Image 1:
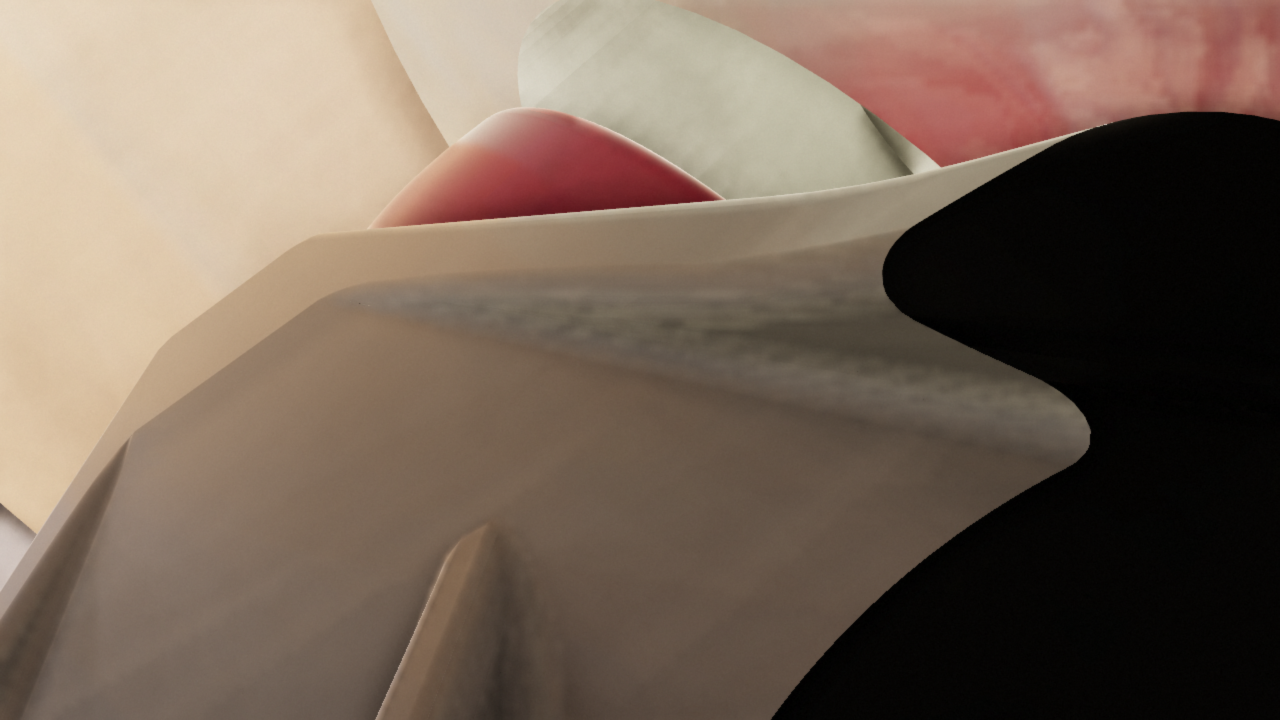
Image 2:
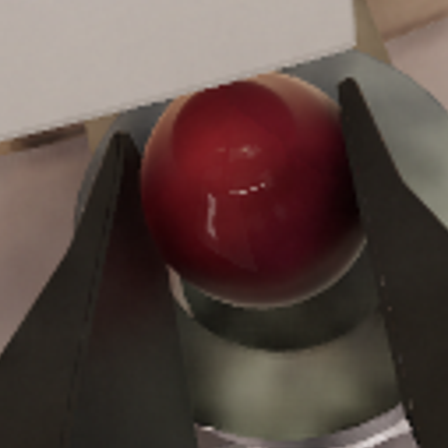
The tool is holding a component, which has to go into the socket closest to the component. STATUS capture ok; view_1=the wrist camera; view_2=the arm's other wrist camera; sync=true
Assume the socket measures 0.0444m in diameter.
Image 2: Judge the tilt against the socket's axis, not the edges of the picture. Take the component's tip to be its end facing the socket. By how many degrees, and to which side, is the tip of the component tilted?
2° to the right
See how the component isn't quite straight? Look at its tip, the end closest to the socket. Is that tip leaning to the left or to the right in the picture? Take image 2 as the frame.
Right
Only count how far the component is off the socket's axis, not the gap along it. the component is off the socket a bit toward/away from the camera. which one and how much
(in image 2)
away, 5.7 mm
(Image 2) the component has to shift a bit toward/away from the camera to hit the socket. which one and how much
toward, 5.7 mm
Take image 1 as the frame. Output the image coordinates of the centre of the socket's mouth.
(803, 350)
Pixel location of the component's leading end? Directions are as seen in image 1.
(737, 361)
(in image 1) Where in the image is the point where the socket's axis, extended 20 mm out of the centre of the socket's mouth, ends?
(541, 621)
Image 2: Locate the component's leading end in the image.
(263, 200)
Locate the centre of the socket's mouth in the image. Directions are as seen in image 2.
(280, 229)
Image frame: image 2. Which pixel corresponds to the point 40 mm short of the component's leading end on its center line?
(231, 131)
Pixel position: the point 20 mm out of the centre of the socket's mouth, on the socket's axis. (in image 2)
(270, 200)
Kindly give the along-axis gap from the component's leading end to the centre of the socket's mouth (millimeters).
1.4 mm
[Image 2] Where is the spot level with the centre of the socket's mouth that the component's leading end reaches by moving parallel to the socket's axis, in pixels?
(264, 202)
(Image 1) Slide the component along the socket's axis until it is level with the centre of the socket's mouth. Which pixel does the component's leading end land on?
(753, 345)
